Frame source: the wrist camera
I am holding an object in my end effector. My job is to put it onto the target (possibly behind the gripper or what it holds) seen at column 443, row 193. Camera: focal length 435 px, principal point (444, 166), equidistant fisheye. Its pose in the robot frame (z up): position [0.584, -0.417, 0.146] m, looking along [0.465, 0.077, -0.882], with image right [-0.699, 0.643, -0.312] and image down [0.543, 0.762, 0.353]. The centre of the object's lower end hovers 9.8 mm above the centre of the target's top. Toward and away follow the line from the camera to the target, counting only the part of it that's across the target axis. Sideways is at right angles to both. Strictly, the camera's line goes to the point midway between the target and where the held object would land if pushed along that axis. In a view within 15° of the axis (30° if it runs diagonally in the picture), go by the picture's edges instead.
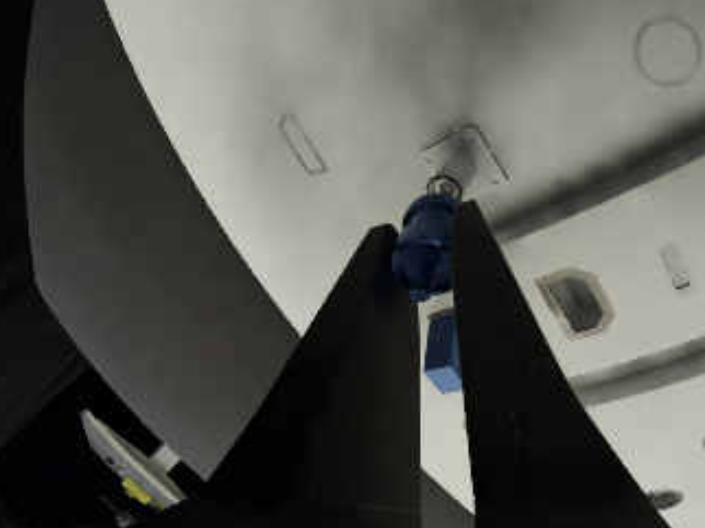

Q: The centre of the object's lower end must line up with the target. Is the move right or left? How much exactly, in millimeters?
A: 3.2 mm left

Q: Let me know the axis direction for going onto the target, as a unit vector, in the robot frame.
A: [0.00, 0.00, -1.00]

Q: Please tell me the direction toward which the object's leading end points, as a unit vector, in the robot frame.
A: [0.10, -0.15, -0.98]

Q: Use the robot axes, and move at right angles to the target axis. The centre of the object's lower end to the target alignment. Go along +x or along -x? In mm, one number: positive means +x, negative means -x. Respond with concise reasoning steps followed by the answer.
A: Move right ≈ -3.2 mm, along [-0.27, 0.96, 0.00]
Move to the far side ≈ -0.5 mm, along [0.96, 0.27, 0.00]
x: -3.2 × -0.27 + -0.5 × 0.96 = 0.4 mm
=> 0.4

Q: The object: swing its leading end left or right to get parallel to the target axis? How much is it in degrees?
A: 10° right

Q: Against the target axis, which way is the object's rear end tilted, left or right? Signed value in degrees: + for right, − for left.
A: 10

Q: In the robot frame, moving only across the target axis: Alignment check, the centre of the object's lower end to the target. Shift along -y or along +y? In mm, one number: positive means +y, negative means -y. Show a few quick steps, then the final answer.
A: Move right ≈ -3.2 mm, along [-0.27, 0.96, 0.00]
Move to the far side ≈ -0.5 mm, along [0.96, 0.27, 0.00]
y: -3.2 × 0.96 + -0.5 × 0.27 = -3.2 mm
=> -3.2

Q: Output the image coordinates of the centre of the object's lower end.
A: (439, 223)

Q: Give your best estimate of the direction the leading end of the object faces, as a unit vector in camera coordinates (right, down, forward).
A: [0.14, -0.41, 0.90]

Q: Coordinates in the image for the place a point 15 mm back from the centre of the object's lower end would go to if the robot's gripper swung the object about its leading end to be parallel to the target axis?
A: (412, 263)

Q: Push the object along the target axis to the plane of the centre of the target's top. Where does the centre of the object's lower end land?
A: (453, 203)
